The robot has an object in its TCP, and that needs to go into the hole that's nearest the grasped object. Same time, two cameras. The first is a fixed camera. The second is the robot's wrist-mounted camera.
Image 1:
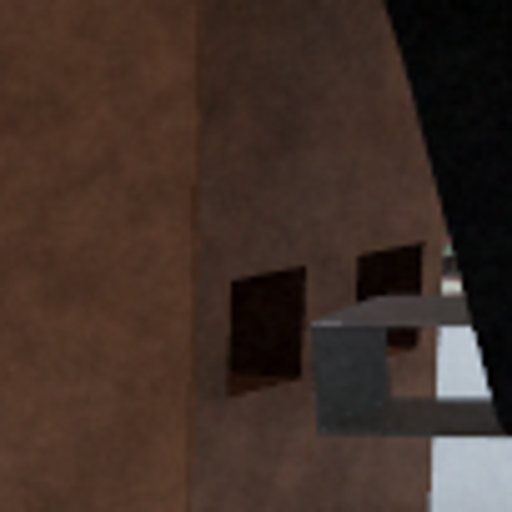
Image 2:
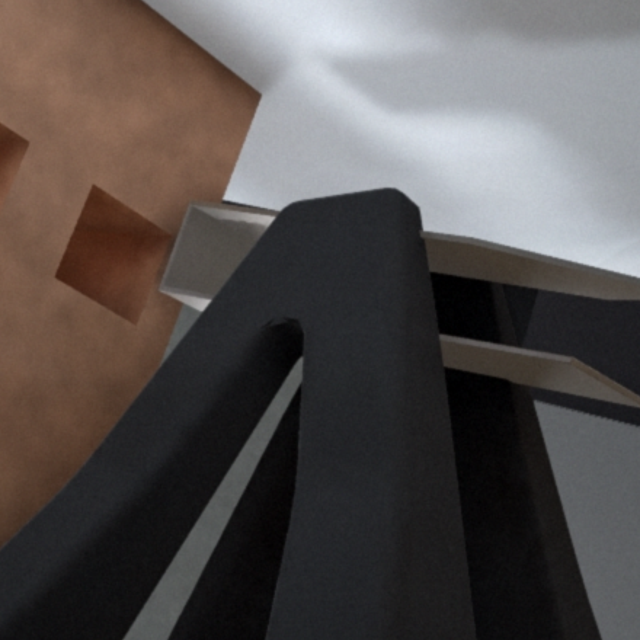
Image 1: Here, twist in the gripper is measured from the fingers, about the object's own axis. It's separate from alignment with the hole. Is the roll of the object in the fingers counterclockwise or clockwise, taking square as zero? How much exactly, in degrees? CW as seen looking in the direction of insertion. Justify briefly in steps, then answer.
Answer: Across its leading end, its midline runs from [342, 308] to [350, 418]
Square in the fingers, that would run from [345, 307] to [347, 420]
So it's rolled about 7° counterclockwise
Answer: counterclockwise, 7°
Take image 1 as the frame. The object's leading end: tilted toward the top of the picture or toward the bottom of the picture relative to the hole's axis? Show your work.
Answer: Leading end at [346, 364]
10 mm back along its center line: [463, 364]
If it were straight, that would be at [462, 372]
The difference has a component of 8.6 px toward the top of the picture
At about 11.53 px/mm, that's 8.6 / 11.53 = 0.7 mm
Its back end leans asin(0.7 / 10) = 4° that way, so its leading end points toward the bottom of the picture
Answer: down
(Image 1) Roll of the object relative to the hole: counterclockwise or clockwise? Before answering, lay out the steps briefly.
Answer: Across its leading end, its midline runs from [342, 308] to [350, 418]
Matched to the hole, that would run from [344, 307] to [348, 419]
So it's rolled about 5° counterclockwise
Answer: counterclockwise
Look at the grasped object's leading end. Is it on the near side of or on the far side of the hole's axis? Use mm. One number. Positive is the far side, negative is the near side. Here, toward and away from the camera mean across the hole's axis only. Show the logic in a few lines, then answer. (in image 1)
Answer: Image 1: leading end at [346, 364], hole at [267, 331]
Image 2: leading end at [212, 264], hole at [115, 255]
Let g be the gap along the axis, d the offset away from image 1's camera, and s the offset downward in image 1
s ≈ 2.6 mm
In image 1 it looks 6.8 mm out along the axis: 0.87 g + 0.49 d = 6.8
In image 2 it looks 10.6 mm out along the axis: 0.63 g - 0.66 d + 0.42 s = 10.6
Solving: g = 10.4 mm, d = -4.5 mm
Answer: -4.5
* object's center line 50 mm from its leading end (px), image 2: [608, 331]
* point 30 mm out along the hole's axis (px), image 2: [310, 268]
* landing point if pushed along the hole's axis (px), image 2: [150, 260]
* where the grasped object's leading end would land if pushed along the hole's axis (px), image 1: [237, 356]
